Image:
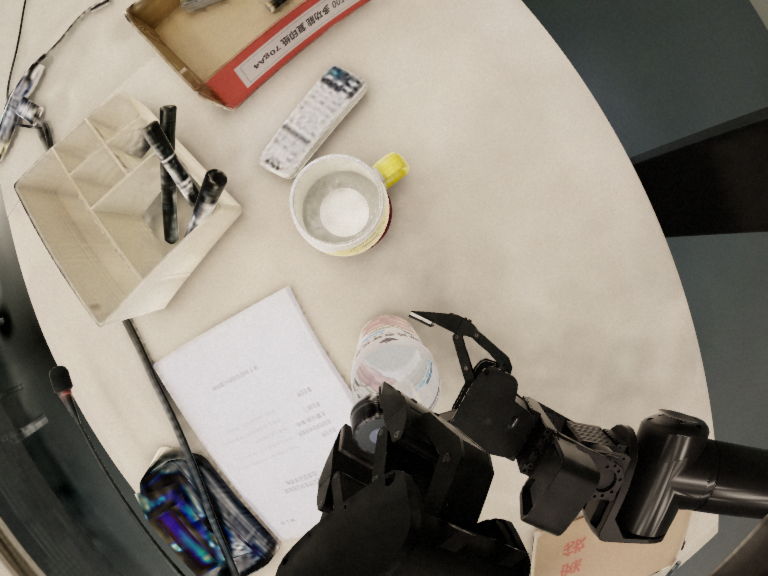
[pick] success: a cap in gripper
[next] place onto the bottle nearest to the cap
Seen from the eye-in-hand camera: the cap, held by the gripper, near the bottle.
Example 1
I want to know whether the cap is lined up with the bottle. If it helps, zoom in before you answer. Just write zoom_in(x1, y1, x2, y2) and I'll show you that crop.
zoom_in(300, 340, 460, 500)
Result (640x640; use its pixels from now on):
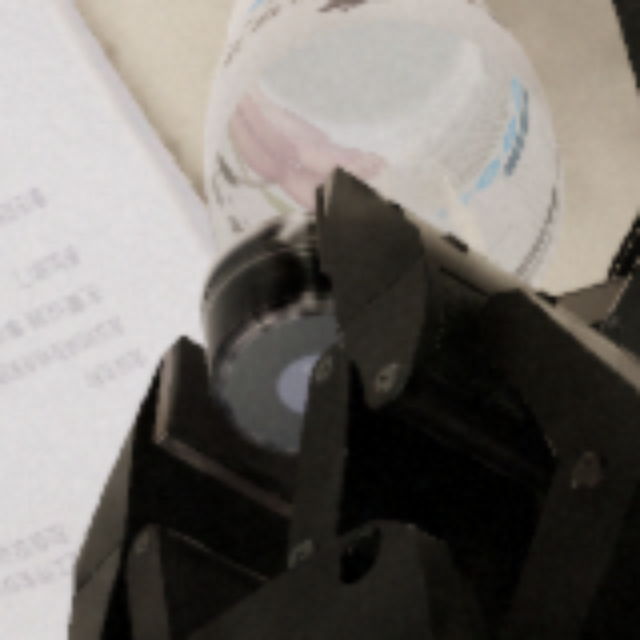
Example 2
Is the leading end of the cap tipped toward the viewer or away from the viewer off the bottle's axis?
toward
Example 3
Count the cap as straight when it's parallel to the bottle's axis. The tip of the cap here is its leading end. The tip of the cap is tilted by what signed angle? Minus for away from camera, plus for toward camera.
+15.0°
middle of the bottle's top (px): (403, 277)
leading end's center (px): (308, 296)
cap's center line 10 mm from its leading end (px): (314, 338)
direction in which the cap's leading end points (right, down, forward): [-0.10, -0.32, 0.94]
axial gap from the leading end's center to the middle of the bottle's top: 6.3 mm
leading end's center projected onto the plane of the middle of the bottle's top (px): (308, 279)
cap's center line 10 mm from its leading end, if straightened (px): (309, 323)
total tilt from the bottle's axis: 15.2°
